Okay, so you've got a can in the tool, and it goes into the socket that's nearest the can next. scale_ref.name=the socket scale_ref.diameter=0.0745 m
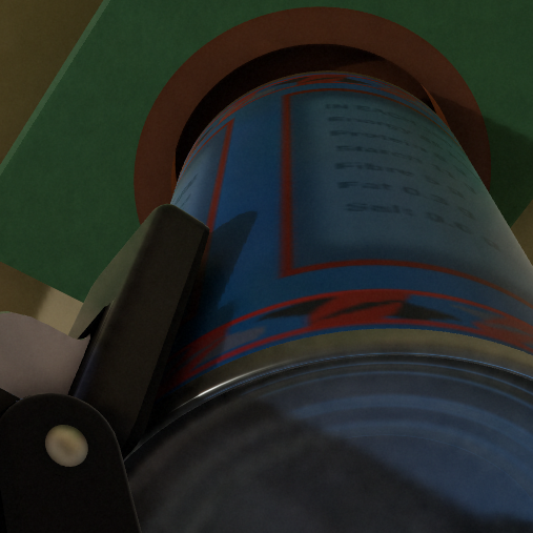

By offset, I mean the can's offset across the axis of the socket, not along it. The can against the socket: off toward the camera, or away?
away
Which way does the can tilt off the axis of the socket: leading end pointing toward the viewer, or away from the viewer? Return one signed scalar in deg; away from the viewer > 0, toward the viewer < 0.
-0.1
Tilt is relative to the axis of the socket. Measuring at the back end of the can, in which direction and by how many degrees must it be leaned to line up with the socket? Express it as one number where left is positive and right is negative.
-3.6°
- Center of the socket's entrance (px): (318, 185)
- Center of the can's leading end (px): (326, 214)
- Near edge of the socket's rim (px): (281, 48)
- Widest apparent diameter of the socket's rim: 288 px
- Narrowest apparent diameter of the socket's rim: 265 px
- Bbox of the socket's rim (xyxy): [171, 44, 457, 312]
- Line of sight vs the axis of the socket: 22.4°
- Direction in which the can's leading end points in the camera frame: [-0.08, -0.32, 0.94]
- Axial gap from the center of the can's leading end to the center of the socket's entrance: 12.5 mm
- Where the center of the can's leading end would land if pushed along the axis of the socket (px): (321, 195)
